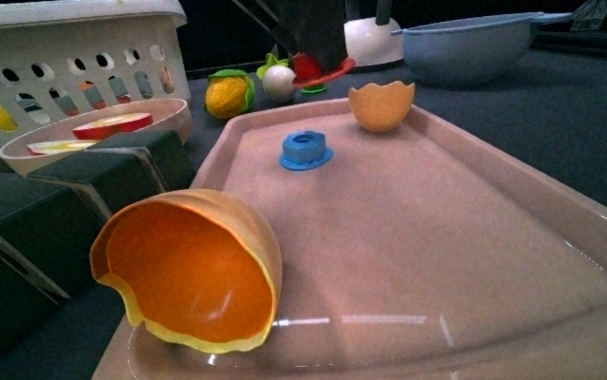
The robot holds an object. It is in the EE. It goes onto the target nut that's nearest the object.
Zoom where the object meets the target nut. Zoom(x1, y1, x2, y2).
zoom(230, 20, 390, 180)
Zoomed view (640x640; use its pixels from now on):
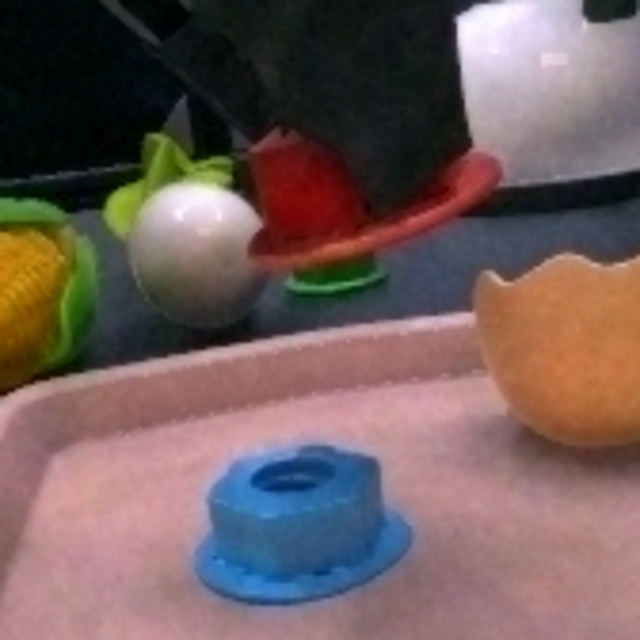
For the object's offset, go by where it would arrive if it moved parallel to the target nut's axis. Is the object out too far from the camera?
Yes
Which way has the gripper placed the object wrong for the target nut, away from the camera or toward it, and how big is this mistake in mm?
Away from the camera, 4.0 mm.
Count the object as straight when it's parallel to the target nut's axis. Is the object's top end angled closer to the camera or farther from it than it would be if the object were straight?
It's angled closer to the camera.
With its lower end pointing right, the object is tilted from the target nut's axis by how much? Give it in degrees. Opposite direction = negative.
11
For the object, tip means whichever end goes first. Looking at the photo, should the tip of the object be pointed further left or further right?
It should be pointed further left.
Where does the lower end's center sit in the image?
[373, 219]
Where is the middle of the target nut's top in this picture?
[293, 474]
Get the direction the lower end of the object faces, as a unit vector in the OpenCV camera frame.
[0.31, 0.76, 0.57]
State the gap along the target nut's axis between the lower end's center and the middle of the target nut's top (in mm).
32.4 mm
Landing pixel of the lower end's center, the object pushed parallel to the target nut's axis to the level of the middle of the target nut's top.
[389, 453]
